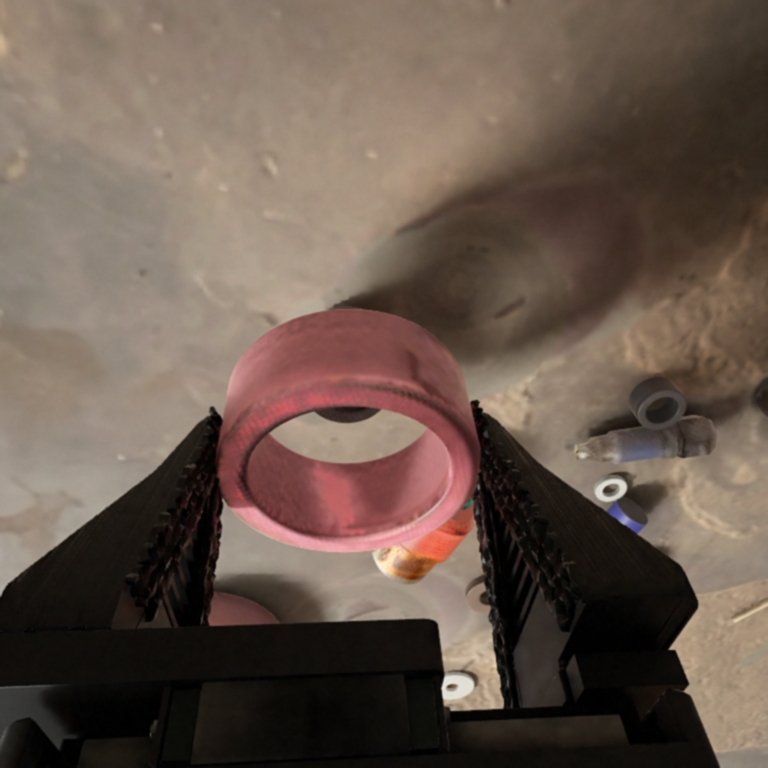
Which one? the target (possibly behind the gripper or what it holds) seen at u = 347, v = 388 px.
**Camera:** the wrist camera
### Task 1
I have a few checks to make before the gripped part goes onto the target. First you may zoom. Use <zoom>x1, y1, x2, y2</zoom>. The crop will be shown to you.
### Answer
<zoom>180, 240, 520, 580</zoom>
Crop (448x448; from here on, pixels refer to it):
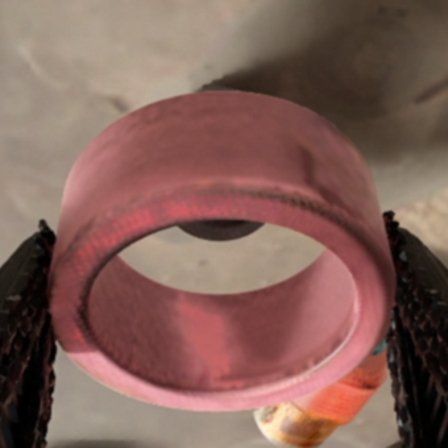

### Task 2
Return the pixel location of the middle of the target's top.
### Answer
(220, 196)

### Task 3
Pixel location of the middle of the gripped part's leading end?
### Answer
(221, 215)

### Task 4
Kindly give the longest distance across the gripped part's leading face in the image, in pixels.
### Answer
312

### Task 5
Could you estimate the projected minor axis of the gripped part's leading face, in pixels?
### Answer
224

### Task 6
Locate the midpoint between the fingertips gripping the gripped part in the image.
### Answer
(222, 244)

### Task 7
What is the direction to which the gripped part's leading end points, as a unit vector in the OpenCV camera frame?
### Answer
[-0.06, -0.68, 0.73]

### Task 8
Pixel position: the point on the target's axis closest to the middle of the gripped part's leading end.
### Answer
(220, 215)

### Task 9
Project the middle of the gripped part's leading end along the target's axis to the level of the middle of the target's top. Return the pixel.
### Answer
(221, 195)

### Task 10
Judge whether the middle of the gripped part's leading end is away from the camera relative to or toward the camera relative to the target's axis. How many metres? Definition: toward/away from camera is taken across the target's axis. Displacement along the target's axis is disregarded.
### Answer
0.000 m

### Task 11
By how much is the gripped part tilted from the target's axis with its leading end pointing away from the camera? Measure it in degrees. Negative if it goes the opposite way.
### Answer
-8.8

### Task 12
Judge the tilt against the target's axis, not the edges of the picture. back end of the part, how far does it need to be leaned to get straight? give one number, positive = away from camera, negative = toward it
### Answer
-8.8°
